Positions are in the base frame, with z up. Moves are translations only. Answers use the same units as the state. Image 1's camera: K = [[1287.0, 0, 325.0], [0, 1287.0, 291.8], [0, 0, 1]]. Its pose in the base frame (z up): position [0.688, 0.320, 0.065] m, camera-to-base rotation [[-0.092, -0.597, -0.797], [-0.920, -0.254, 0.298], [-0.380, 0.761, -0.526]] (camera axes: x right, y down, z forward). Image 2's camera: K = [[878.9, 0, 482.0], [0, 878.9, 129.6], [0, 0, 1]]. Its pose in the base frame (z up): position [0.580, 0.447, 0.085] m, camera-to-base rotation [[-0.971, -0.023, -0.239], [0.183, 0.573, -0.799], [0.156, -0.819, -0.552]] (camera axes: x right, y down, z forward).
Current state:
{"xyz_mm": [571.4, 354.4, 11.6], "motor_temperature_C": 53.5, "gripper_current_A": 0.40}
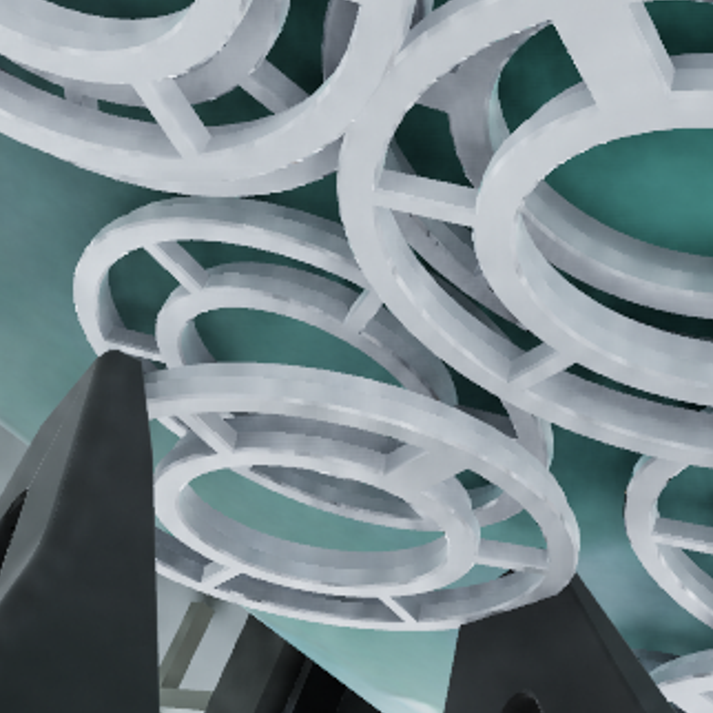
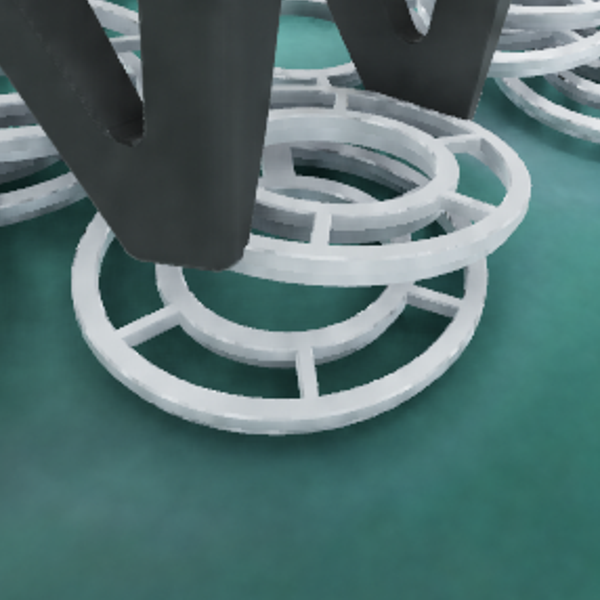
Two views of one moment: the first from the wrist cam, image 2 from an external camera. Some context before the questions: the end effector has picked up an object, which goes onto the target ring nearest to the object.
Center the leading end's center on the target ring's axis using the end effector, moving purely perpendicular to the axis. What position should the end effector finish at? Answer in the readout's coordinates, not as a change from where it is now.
[576.3, 359.2, 11.6]
